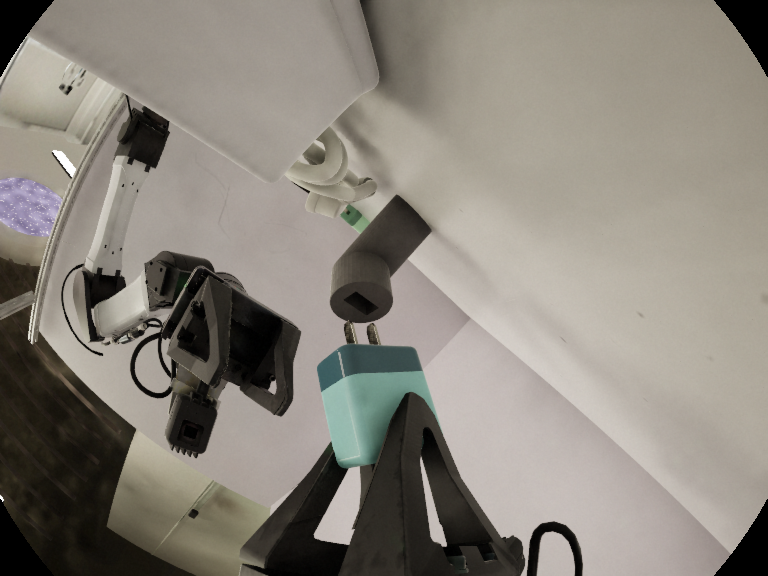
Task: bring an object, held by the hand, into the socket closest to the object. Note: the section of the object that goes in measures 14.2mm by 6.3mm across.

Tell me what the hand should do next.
Swing the object's back end 10.5° left and 12.3° toward the camera, pivoting on its leading end. Twist it 14.3° clockwise, as seen from its back end. Move the object 1 mm right and 2 mm toward the camera. Then guide it straight in.
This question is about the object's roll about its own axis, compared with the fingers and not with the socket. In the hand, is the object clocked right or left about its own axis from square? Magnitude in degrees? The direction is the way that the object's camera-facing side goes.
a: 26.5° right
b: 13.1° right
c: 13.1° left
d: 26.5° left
c
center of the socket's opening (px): (361, 303)
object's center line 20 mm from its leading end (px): (369, 364)
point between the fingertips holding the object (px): (391, 410)
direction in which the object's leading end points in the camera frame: [-0.25, -0.83, 0.50]
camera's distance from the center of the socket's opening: 14.3 cm
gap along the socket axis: 10 mm
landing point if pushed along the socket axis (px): (358, 307)
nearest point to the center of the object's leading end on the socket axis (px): (362, 320)
